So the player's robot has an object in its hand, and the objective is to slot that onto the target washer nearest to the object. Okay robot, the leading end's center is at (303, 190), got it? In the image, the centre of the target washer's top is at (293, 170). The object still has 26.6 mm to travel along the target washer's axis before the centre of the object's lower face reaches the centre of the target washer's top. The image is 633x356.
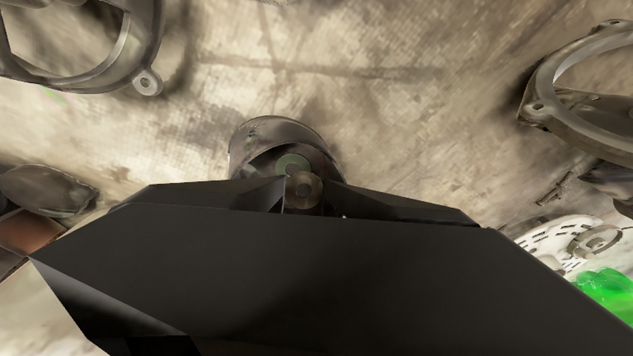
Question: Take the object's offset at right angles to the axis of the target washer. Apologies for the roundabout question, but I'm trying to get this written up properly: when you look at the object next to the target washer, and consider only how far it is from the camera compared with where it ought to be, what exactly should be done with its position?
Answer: Move it farther from the camera
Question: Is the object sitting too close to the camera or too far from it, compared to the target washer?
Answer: Too close
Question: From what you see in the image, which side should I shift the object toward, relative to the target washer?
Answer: The left
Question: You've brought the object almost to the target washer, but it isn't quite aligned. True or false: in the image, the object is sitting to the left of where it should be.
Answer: False
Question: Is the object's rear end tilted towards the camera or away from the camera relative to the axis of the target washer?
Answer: towards
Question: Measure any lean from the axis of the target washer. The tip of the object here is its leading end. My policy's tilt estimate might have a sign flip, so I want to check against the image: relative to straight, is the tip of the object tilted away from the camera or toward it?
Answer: The tip is tilted away from the camera.
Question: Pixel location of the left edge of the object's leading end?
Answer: (283, 189)
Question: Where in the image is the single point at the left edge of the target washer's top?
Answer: (274, 169)
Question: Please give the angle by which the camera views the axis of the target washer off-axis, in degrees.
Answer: 31°
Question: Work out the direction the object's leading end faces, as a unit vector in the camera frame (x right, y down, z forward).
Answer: [-0.08, -0.24, 0.97]
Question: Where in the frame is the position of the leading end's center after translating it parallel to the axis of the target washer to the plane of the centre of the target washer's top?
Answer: (303, 167)
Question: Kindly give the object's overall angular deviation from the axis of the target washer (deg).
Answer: 20°
